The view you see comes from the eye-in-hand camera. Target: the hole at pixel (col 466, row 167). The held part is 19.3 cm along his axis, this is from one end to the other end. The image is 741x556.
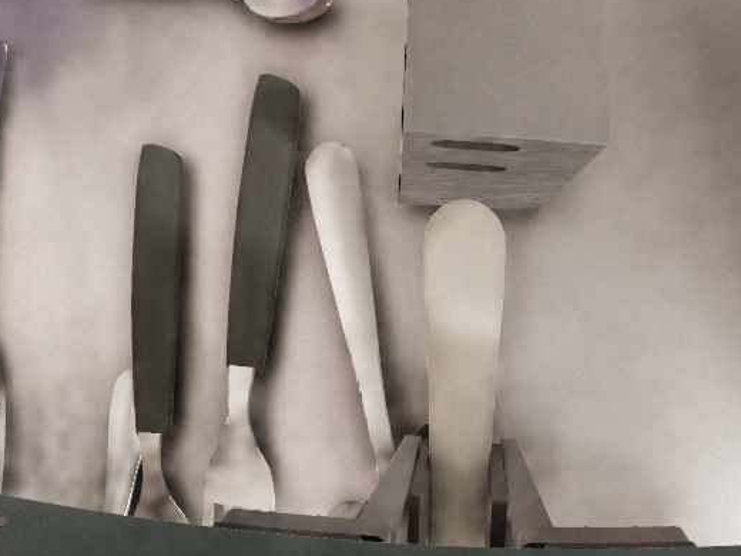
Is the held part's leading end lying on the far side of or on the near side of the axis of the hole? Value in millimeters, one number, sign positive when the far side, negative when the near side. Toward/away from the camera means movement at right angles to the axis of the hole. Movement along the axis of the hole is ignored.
-6.9
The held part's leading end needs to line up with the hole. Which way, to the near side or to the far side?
Far side
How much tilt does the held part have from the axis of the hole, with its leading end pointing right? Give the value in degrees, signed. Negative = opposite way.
-1
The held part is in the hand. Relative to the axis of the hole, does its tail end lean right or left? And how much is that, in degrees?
1° right
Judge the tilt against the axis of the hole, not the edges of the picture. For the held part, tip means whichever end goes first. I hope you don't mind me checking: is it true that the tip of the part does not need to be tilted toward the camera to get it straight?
Yes
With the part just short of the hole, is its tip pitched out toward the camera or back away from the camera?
Out toward the camera
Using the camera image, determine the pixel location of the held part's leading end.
(465, 199)
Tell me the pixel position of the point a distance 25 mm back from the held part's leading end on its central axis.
(463, 305)
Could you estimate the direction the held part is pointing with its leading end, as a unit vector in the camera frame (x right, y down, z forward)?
[0.02, -1.00, 0.03]
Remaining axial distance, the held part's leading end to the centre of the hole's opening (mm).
9.7 mm
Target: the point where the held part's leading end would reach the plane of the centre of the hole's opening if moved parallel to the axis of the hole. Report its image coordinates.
(466, 159)
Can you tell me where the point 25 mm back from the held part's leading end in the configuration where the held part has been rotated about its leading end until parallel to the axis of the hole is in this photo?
(462, 304)
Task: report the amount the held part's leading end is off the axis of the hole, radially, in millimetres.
6.9
